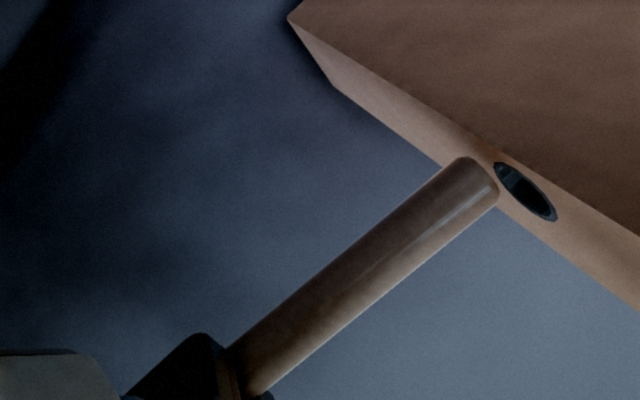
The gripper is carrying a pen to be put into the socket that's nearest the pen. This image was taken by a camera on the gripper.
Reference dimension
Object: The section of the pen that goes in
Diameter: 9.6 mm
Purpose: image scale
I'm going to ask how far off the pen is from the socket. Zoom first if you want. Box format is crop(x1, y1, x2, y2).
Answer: crop(260, 10, 600, 350)
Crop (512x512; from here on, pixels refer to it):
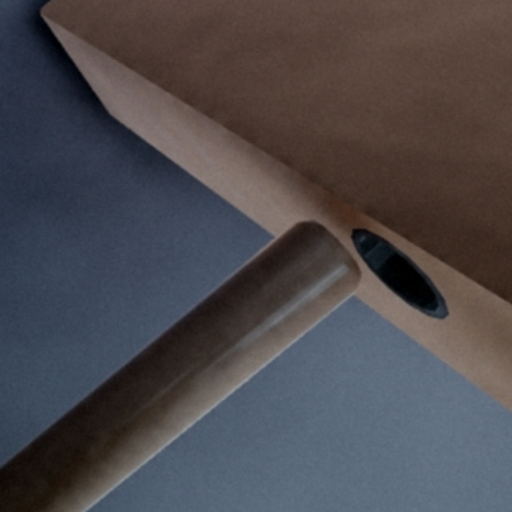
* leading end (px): (334, 248)
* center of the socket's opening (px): (397, 273)
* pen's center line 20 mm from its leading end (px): (186, 370)
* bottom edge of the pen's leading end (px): (367, 283)
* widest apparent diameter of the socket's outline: 103 px
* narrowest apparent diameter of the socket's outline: 29 px
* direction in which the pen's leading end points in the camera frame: [0.76, -0.64, -0.07]
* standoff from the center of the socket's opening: 3.2 mm
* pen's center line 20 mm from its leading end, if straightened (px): (192, 377)
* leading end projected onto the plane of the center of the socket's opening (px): (358, 227)
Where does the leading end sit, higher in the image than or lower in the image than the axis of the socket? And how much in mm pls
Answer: 6.2 mm higher
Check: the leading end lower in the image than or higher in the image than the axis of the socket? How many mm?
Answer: 6.2 mm higher
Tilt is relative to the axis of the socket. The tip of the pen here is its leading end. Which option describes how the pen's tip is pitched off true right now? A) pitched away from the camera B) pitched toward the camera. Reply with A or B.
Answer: B
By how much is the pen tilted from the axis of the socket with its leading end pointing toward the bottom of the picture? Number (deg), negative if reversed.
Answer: +2.8
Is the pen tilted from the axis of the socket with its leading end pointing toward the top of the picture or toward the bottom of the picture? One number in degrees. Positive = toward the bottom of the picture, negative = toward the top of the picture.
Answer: +2.8
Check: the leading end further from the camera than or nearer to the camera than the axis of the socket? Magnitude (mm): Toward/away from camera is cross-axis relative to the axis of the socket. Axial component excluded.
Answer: 2.0 mm nearer
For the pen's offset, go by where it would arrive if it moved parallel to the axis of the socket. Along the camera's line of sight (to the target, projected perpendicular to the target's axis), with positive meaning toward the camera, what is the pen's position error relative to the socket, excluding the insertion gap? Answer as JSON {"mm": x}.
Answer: {"mm": 2.0}
